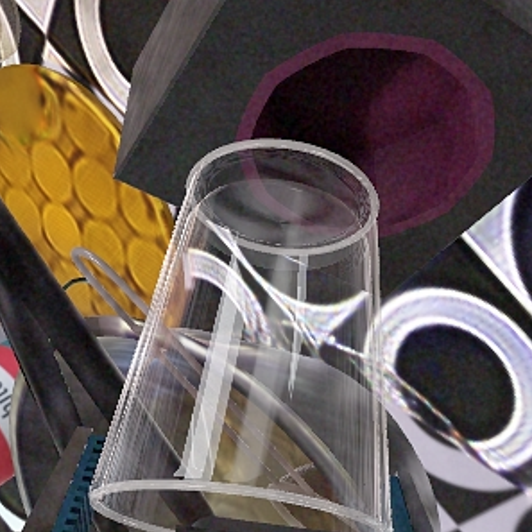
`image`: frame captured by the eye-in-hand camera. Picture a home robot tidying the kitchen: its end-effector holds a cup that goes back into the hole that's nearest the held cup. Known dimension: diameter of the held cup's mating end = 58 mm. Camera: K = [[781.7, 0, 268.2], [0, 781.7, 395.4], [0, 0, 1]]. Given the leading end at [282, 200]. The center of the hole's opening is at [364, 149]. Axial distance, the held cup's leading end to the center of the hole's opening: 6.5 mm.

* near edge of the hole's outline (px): [368, 45]
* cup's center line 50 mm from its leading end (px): [259, 371]
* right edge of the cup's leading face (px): [379, 206]
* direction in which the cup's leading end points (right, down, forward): [0.12, -0.93, 0.34]
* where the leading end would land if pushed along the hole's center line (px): [282, 183]
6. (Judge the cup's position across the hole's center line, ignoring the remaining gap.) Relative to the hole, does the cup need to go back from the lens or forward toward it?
Forward toward the lens, 10.7 mm.
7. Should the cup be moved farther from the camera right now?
No
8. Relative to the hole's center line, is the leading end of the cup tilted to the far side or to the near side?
near side
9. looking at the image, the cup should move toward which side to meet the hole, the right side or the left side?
the right side
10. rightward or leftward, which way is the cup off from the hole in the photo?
leftward
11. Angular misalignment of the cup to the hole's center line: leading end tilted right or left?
right
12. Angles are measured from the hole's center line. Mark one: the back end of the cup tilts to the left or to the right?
left
